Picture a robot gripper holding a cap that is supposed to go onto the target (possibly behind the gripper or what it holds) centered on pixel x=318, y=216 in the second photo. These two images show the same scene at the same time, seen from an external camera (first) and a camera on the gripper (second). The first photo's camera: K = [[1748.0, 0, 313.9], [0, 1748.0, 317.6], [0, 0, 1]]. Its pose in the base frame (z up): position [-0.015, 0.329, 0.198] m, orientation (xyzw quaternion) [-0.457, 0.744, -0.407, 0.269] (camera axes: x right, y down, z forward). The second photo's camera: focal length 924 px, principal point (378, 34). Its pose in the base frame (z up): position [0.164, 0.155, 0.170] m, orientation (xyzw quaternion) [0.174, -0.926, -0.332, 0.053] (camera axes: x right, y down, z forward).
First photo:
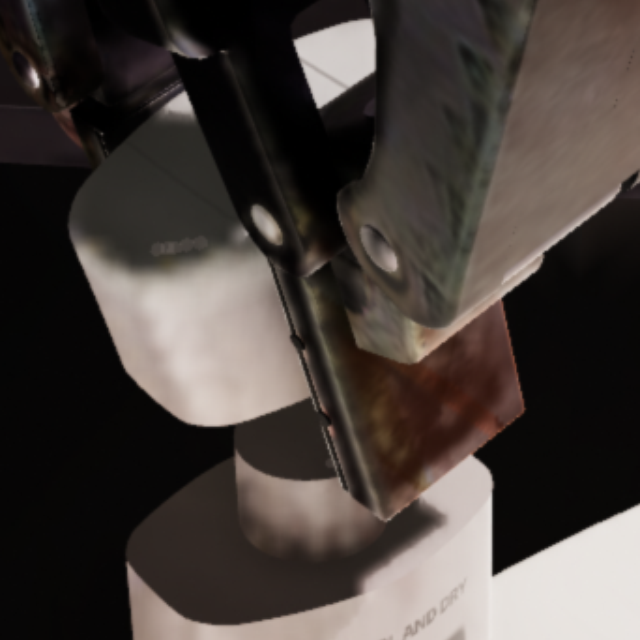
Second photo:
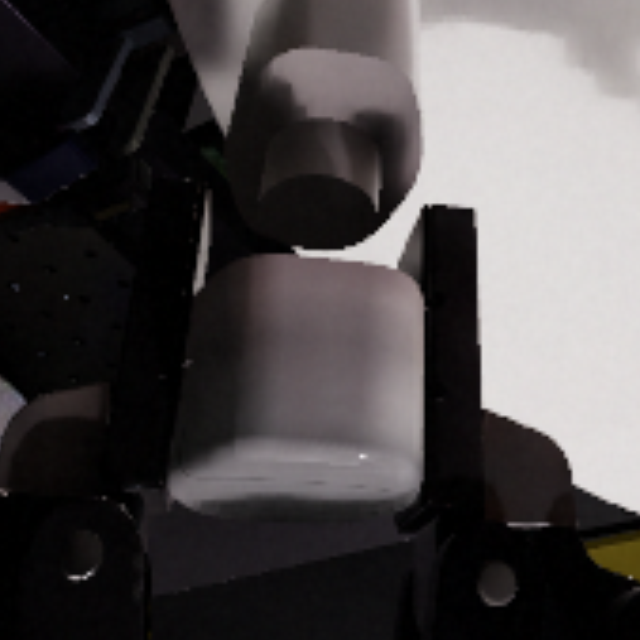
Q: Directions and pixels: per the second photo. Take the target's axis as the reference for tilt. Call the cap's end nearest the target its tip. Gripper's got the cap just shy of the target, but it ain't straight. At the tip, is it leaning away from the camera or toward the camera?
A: Toward
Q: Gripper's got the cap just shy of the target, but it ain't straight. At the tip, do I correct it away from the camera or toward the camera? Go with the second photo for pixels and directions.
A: Away
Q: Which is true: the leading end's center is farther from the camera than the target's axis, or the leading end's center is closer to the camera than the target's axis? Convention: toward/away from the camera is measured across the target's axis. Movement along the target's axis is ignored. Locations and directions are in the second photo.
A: closer
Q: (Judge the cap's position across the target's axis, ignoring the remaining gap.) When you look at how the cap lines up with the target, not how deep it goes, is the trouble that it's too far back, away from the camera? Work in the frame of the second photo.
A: No
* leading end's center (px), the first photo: (315, 285)
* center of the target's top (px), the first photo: (310, 433)
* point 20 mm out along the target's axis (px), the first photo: (305, 284)
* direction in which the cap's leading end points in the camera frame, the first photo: [0.22, 0.72, 0.66]
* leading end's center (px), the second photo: (305, 320)
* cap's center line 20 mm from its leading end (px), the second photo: (292, 486)
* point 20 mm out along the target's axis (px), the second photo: (308, 334)
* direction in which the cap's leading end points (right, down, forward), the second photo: [0.03, -0.81, 0.58]
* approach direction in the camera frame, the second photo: [0.02, -0.63, 0.77]
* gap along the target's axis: 19.0 mm
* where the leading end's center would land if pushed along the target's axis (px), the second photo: (315, 207)
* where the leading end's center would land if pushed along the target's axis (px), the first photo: (319, 425)
